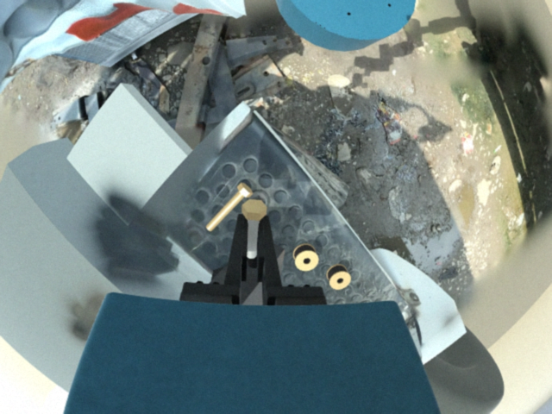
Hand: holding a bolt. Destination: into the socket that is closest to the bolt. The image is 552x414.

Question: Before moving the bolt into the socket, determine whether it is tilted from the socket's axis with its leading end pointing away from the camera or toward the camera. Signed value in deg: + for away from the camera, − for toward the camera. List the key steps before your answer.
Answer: Leading end at (251, 254)
30 mm back along its center line: (253, 224)
If it were straight, that would be at (252, 225)
The difference has a component of 0.3 px away from the camera
At about 0.99 px/mm, that's 0.3 / 0.99 = 0.3 mm
Its back end leans asin(0.3 / 30) = 1° that way, so its leading end points toward the camera
Answer: -1

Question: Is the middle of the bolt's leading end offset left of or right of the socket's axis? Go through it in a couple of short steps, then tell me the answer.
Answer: Leading end at (251, 254), socket at (254, 262)
Gap along the axis ≈ 20.4 mm
Pushed straight in, it lands at (250, 271)
Its miss has a component of 3.3 px left
Scale that way ≈ 1.22 px/mm
Offset = 3.3 / 1.22 = 2.7 mm
Answer: left

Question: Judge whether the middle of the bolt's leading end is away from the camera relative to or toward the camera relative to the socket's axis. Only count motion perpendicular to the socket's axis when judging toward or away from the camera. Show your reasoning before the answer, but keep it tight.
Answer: Leading end at (251, 254), socket at (254, 262)
Gap along the axis ≈ 20.4 mm
Pushed straight in, it lands at (250, 271)
Its miss has a component of 9.4 px toward the camera
Scale that way ≈ 0.94 px/mm
Offset = 9.4 / 0.94 = 10.0 mm
Answer: toward

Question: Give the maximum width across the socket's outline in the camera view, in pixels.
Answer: 15 px

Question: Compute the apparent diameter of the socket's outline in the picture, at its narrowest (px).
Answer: 11 px

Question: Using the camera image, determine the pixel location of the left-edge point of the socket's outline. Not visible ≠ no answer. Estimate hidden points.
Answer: (246, 262)

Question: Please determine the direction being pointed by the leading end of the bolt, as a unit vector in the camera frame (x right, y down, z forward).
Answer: [-0.10, 0.79, 0.60]

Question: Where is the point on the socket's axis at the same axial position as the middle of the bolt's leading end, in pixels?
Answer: (255, 245)

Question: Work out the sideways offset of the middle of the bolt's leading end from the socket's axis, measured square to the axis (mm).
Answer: 10.4 mm
